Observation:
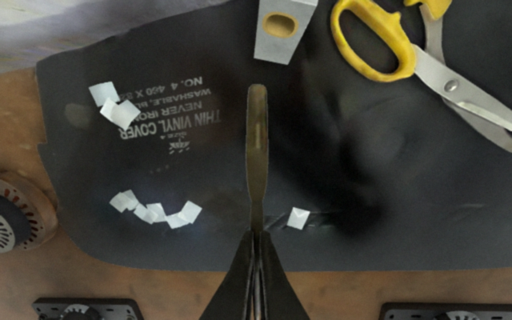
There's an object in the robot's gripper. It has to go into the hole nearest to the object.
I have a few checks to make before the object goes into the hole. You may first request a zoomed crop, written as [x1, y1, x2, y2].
[160, 0, 370, 210]
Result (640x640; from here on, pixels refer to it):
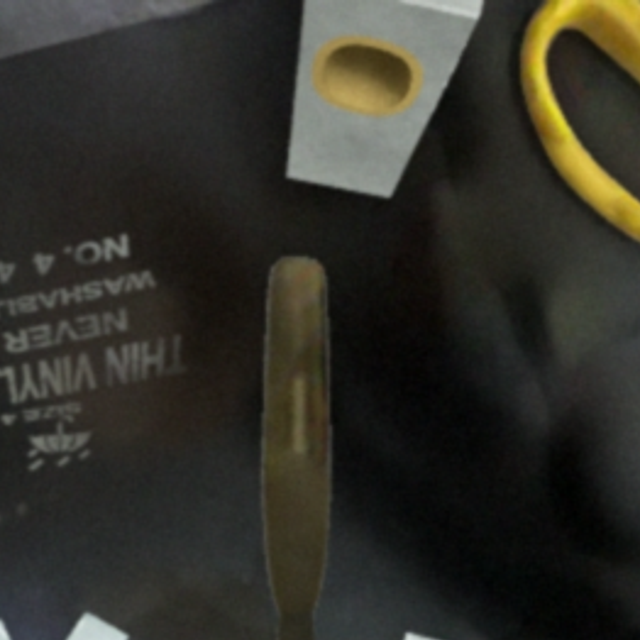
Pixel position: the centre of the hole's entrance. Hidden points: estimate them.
(366, 79)
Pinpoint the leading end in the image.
(297, 266)
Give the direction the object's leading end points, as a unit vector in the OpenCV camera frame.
[0.01, -0.99, 0.15]
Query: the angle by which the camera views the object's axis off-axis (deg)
57.9 degrees
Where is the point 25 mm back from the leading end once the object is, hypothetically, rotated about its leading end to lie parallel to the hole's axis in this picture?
(279, 382)
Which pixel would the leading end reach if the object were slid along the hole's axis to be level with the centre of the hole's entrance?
(319, 122)
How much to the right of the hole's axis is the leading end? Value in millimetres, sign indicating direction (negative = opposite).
-7.9
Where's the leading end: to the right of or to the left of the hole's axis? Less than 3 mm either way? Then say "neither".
Left
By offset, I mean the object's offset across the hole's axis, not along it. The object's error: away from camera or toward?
Away from the camera.
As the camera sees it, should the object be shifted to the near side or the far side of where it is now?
the near side
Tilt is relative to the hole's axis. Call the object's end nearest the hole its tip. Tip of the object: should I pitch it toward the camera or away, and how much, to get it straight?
Toward, 10.5°
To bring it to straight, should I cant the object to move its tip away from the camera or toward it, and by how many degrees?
Tip toward the camera, 10.5°
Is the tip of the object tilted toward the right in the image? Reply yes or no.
no
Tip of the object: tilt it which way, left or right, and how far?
8.1° to the right
